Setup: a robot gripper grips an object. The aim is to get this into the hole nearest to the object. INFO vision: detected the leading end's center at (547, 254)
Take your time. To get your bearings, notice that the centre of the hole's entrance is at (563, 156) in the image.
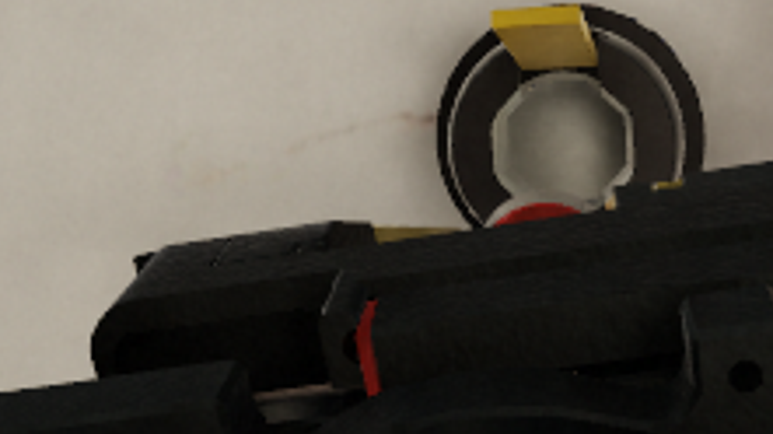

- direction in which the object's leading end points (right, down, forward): [0.05, -0.22, 0.97]
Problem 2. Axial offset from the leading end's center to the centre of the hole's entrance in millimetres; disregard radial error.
Unclear when looking along the axis: probably 19 to 41 mm. A look from the side would help.
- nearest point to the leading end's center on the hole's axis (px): (546, 179)
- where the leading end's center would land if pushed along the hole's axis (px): (564, 222)
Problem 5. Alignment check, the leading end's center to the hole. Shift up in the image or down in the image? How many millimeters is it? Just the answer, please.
12 mm up
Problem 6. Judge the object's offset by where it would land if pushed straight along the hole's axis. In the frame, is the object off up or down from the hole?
down
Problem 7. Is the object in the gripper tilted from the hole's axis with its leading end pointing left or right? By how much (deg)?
Can't tell exactly from this view: probably between 39.0° left and 4.0° right. A closer look or another angle would help.
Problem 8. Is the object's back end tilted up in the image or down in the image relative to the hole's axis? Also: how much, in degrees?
Unclear from this view: probably between 5.0° up and 38.0° down. A closer look or another angle would help.
